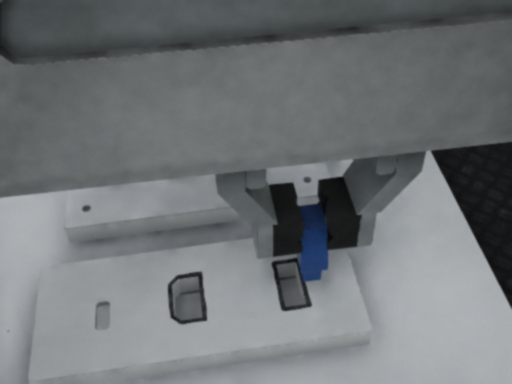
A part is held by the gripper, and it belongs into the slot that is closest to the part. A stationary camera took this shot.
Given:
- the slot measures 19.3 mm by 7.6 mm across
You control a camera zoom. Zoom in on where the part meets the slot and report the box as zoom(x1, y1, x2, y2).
zoom(230, 190, 380, 340)
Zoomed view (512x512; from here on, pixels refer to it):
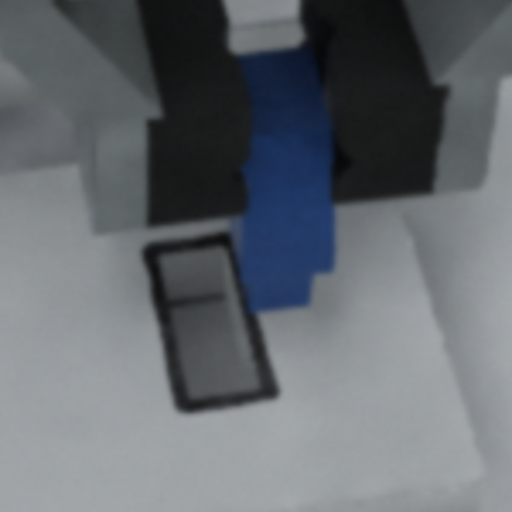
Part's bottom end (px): (261, 233)
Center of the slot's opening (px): (207, 319)
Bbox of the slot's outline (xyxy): [156, 243, 261, 400]
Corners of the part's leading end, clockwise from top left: (216, 163), (274, 155), (309, 306), (248, 314)
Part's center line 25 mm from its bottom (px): (277, 94)
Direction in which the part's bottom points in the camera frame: [0.01, 0.60, 0.80]
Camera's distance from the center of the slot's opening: 23.3 cm
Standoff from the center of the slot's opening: 8.9 mm
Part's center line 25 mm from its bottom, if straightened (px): (266, 64)
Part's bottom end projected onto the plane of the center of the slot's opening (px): (260, 287)
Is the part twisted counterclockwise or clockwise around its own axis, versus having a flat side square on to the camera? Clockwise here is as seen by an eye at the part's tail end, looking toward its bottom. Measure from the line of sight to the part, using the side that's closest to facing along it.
Counterclockwise
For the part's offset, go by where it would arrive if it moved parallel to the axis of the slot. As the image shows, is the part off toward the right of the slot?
Yes
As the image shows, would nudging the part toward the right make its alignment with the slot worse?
Yes
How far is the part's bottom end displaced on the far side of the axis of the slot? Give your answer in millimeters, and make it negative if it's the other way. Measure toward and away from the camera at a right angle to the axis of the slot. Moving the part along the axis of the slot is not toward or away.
+4.4
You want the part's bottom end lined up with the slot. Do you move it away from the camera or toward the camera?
Toward
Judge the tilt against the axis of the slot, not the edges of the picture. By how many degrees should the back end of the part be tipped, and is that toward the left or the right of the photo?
2°, toward the left.
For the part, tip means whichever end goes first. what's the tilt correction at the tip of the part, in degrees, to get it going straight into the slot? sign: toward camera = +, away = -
+8°
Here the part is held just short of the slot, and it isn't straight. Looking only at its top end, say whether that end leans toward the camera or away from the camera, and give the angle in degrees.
Toward the camera, 8°
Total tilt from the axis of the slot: 9°
